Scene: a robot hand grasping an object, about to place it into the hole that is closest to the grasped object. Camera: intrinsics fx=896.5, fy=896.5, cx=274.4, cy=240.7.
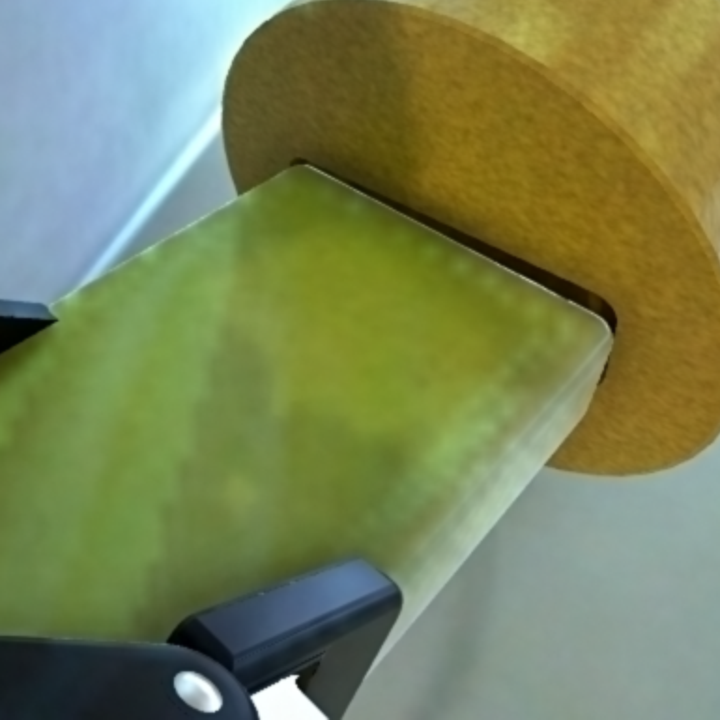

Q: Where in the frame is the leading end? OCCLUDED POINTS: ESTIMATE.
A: [436, 276]
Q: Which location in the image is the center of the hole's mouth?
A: [435, 265]
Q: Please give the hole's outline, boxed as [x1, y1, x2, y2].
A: [286, 150, 621, 394]
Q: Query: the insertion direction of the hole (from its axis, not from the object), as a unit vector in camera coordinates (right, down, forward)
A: [0.65, -0.61, 0.46]
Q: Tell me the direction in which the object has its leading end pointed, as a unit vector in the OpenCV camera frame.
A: [0.66, -0.42, 0.62]
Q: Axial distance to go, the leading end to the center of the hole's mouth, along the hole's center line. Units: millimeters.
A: 3.4 mm
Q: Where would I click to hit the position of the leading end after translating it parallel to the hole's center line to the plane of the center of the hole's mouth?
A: [446, 264]
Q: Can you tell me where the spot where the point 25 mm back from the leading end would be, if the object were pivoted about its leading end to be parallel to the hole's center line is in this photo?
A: [353, 368]
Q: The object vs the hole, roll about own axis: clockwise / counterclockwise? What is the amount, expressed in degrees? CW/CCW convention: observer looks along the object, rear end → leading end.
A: Clockwise, 3°
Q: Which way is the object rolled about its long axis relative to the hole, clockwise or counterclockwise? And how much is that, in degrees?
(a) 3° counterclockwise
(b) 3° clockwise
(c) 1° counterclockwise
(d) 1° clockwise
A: b
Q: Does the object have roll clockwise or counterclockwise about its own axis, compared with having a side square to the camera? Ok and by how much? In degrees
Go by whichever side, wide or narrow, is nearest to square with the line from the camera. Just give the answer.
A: Counterclockwise, 29°
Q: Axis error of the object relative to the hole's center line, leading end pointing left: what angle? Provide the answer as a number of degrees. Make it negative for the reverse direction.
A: -6
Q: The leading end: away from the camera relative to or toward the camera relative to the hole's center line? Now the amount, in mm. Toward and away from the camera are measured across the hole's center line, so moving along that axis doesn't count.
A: Toward, 2.9 mm
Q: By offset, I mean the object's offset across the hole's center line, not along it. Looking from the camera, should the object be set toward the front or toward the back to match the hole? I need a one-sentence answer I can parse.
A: It should be set toward the back.
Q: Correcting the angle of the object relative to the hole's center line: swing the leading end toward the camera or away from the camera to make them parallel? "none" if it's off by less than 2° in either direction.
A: Toward
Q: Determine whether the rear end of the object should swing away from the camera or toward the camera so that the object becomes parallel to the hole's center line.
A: Away
